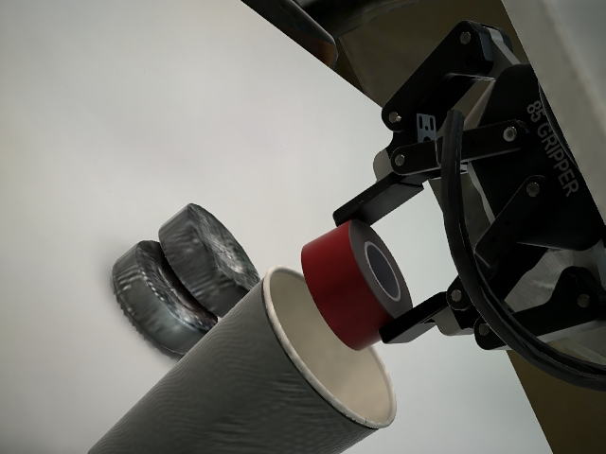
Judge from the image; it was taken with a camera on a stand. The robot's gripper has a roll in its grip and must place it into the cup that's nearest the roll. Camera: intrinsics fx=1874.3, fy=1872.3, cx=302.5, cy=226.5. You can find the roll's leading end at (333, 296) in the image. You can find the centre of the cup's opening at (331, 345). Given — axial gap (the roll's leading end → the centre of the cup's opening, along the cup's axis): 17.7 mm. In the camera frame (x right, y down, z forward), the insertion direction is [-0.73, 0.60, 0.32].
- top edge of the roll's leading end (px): (304, 243)
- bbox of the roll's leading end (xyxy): [300, 243, 365, 351]
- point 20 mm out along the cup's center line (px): (364, 319)
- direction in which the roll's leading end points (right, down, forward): [-0.83, 0.46, 0.31]
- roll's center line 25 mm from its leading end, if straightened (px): (375, 263)
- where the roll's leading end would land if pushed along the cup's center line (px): (304, 320)
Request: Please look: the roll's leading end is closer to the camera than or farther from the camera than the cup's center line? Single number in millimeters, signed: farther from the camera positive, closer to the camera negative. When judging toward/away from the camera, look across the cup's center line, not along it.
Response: -7.4
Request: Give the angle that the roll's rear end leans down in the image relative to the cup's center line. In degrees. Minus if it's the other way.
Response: 10
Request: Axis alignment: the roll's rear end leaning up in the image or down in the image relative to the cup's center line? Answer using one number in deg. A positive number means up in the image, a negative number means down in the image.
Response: -10
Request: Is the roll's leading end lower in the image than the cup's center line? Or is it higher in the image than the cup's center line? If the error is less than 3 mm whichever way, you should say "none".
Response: higher
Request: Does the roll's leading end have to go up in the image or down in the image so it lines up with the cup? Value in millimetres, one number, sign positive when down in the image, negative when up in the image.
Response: 16.2
